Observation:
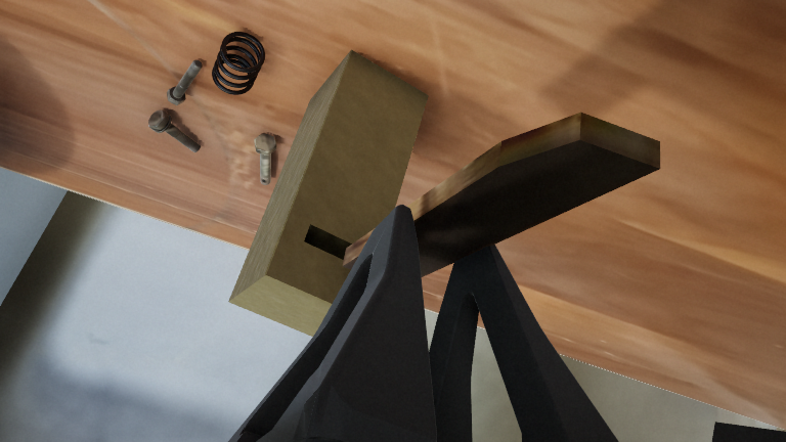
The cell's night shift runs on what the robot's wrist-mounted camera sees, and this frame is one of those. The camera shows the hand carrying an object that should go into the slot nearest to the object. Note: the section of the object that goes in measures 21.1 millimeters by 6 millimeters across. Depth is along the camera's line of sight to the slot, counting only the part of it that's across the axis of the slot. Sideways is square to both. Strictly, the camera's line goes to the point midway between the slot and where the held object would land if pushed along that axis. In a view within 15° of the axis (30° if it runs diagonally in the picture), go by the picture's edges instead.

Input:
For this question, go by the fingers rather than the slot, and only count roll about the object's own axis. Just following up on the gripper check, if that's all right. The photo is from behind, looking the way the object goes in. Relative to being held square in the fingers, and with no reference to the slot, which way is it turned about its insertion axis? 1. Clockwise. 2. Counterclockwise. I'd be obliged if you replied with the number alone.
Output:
2
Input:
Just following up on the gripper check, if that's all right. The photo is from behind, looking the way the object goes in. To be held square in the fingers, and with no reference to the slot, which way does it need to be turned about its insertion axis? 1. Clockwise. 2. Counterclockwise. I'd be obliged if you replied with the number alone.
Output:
1
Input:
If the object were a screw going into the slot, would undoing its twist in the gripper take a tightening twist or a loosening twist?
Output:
It would take a tightening twist of 6 degrees.
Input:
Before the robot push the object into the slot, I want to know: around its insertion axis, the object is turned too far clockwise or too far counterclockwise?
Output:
Too far counterclockwise
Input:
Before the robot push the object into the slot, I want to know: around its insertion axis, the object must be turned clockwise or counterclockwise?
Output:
Clockwise
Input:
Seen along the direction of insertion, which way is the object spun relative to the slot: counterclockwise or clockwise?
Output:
It's spun counterclockwise.
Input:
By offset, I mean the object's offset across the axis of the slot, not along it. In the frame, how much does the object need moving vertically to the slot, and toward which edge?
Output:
12 mm, toward the top edge
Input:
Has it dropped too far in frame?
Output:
Yes
